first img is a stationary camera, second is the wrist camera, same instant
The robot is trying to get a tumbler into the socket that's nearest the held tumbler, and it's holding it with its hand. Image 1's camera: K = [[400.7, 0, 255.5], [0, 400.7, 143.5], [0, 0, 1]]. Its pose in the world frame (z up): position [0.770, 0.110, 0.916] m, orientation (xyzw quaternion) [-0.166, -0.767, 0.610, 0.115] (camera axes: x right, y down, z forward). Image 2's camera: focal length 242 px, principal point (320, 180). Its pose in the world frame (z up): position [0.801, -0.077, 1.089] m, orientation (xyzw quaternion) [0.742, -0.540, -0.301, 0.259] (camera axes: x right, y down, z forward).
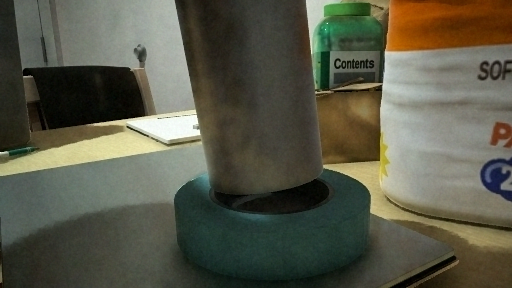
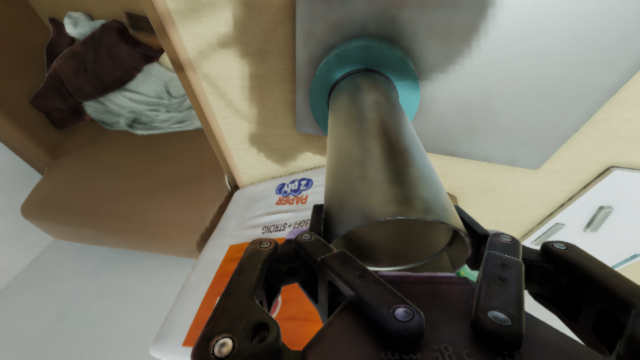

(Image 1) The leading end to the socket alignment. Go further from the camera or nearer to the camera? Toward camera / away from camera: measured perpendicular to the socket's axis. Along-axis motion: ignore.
Further
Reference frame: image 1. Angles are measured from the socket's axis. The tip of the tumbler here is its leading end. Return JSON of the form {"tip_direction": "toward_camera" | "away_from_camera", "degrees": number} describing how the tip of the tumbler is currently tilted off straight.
{"tip_direction": "toward_camera", "degrees": 4}
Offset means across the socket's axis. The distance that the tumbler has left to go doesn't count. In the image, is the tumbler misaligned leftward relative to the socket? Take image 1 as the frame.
Yes
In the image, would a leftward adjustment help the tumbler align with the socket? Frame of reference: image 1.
No
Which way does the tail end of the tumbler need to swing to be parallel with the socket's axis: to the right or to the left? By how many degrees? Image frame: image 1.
7° right
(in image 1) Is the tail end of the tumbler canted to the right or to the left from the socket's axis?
Left
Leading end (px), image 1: (266, 178)
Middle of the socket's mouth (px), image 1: (271, 189)
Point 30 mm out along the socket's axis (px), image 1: (270, 145)
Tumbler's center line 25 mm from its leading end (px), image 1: (261, 139)
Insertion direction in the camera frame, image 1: [0.03, 0.97, 0.23]
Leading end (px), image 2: (361, 104)
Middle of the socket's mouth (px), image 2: (362, 104)
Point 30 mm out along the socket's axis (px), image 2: (360, 118)
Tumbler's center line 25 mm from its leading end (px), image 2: (363, 115)
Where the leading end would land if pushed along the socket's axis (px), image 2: (361, 100)
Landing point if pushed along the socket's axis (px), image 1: (266, 191)
